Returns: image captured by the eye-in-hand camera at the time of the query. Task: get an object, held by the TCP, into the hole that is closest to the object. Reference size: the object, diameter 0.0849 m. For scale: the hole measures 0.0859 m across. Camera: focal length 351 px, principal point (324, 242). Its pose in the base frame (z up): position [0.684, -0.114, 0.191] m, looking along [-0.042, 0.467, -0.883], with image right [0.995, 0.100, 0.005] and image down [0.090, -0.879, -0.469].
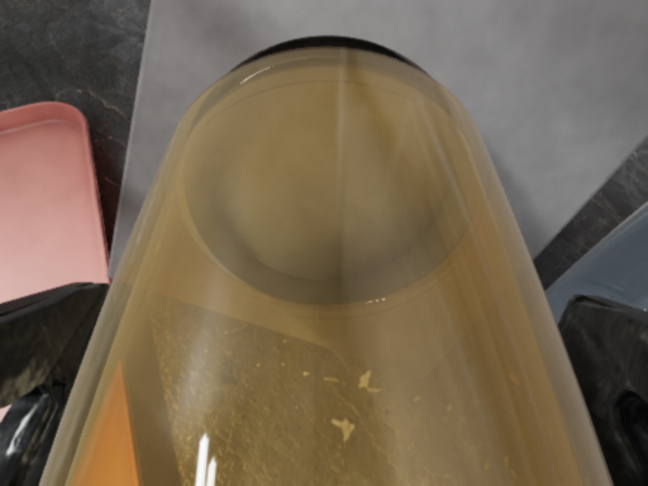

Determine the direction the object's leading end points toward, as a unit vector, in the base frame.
[-0.09, 0.95, -0.31]
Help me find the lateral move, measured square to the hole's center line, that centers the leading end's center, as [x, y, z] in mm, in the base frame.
[0.3, -0.2, -0.3]
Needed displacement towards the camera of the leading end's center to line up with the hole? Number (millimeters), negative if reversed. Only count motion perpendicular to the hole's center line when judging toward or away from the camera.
0
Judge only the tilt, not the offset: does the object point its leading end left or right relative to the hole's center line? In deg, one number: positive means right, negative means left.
0
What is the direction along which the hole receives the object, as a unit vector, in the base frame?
[-0.08, 0.86, -0.51]
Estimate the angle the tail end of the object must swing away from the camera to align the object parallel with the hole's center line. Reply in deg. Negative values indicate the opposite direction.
-13
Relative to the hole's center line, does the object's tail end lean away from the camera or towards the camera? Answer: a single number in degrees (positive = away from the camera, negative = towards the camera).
13
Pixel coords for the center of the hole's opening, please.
(326, 199)
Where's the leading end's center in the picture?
(325, 215)
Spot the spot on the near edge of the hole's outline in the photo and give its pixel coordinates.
(327, 35)
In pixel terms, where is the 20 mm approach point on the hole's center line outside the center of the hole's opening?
(326, 232)
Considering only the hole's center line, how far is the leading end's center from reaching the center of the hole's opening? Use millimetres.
11 mm
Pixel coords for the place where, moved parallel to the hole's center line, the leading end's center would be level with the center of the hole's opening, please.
(326, 198)
